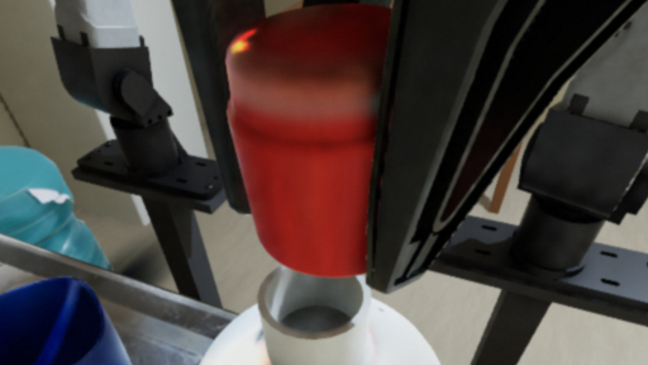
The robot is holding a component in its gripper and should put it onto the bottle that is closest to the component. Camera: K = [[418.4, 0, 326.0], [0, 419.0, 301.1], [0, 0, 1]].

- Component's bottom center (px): [338, 223]
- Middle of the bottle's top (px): [314, 294]
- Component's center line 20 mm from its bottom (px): [331, 110]
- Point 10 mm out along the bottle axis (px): [312, 255]
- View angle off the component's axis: 50 degrees
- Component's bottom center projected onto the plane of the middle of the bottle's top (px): [338, 284]

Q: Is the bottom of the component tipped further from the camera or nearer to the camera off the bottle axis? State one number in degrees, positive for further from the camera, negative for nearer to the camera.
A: 3

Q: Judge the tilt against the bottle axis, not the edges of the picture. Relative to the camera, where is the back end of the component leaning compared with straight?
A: Toward the camera

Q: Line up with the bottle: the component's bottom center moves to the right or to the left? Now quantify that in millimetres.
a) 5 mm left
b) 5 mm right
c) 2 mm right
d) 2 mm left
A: a

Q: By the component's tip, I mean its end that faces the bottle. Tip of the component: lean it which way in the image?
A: Left

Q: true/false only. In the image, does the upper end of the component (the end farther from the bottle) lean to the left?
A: true

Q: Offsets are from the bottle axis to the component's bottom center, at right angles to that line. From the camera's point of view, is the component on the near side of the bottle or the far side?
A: The far side.
